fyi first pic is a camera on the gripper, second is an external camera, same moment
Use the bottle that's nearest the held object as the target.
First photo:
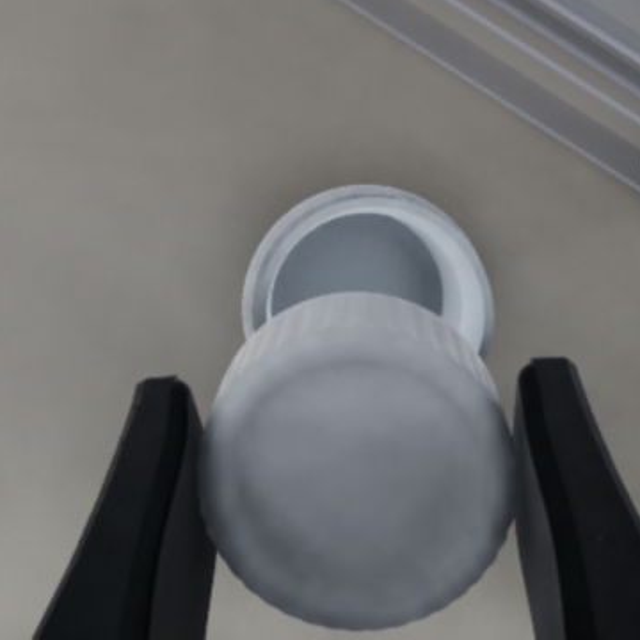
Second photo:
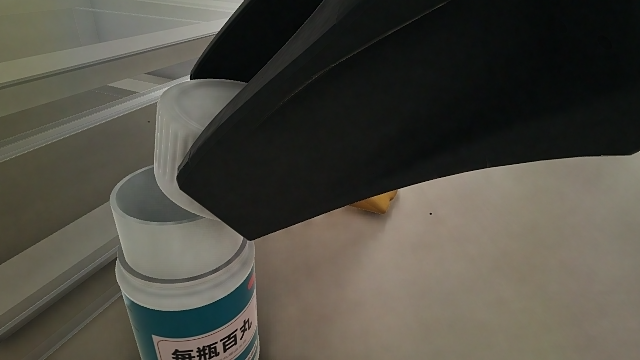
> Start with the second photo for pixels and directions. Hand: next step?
Tilt the held object's rear end 11° left and 5° to the far side, pivoting on its leading end. Shift the held object 13.4 mm left and 4.7 mm to the far side. Then slide it straight on.
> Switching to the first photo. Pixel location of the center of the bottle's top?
(375, 315)
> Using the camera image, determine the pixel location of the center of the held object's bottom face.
(357, 428)
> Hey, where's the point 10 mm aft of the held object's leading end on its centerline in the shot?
(356, 458)
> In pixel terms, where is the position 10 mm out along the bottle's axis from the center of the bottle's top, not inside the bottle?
(381, 319)
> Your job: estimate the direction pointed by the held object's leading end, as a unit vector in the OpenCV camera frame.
[0.06, -0.17, 0.98]
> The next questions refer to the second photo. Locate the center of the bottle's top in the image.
(177, 188)
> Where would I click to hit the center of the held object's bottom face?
(232, 176)
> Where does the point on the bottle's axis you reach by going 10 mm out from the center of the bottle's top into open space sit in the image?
(171, 152)
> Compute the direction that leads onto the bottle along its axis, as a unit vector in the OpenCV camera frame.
[-0.05, 0.86, 0.51]
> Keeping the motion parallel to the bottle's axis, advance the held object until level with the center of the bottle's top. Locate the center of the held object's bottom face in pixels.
(233, 191)
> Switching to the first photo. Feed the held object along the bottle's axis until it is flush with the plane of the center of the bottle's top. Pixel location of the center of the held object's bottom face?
(355, 423)
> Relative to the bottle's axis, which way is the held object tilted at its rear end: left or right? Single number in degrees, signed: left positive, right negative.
+3
